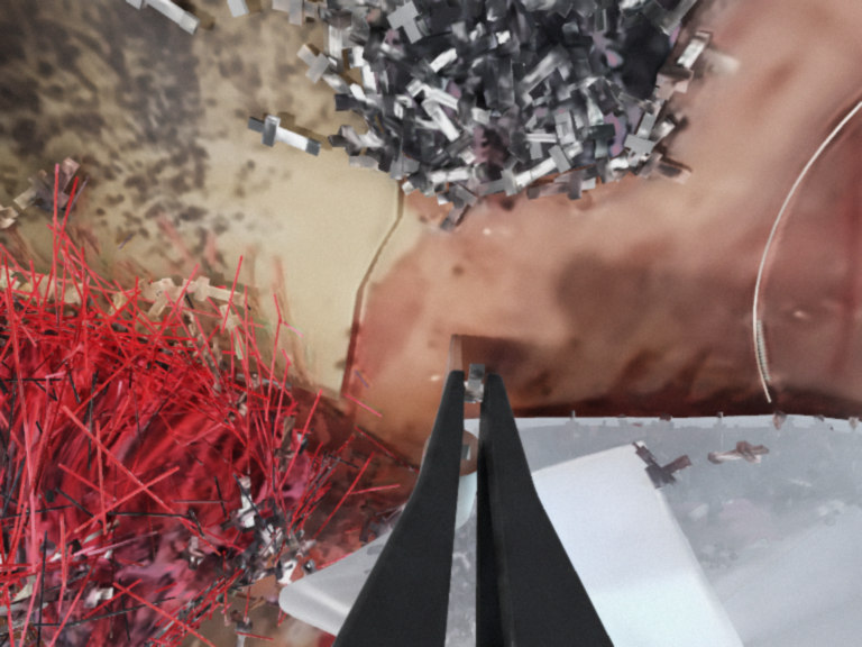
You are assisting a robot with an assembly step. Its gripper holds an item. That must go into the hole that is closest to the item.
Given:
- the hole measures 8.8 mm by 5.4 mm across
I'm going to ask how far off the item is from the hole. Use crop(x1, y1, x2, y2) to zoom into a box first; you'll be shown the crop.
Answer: crop(380, 310, 560, 490)
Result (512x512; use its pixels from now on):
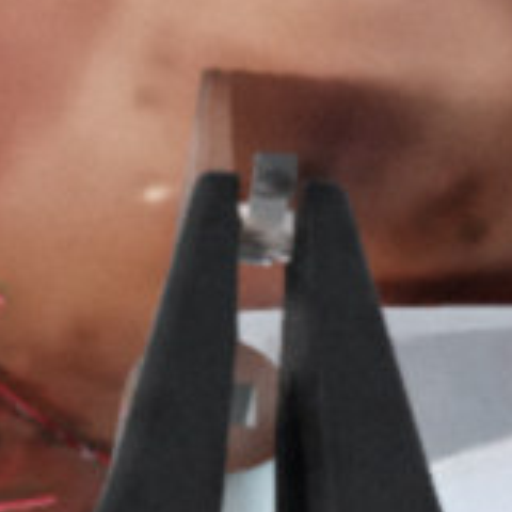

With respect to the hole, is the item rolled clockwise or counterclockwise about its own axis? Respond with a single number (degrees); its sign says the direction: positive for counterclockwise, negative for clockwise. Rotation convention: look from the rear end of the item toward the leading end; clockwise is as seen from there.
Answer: -1

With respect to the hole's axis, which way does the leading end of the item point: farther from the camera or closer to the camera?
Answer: farther

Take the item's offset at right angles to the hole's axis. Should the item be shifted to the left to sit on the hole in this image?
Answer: Yes

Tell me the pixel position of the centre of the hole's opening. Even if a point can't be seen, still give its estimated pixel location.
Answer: [211, 400]

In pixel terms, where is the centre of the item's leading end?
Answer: [254, 257]

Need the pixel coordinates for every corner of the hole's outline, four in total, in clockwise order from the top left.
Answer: [169, 374], [254, 384], [255, 427], [167, 417]

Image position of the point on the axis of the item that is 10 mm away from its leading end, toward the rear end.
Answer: [265, 215]

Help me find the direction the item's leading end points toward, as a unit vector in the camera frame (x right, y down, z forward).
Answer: [-0.03, 0.49, 0.87]

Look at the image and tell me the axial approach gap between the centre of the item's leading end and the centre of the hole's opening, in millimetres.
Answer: 21

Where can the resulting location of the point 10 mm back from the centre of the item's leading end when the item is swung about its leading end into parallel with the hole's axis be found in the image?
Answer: [272, 177]

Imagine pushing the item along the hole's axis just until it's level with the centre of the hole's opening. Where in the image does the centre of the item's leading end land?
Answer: [221, 403]

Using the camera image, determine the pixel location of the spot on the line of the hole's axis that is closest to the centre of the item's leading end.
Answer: [244, 253]
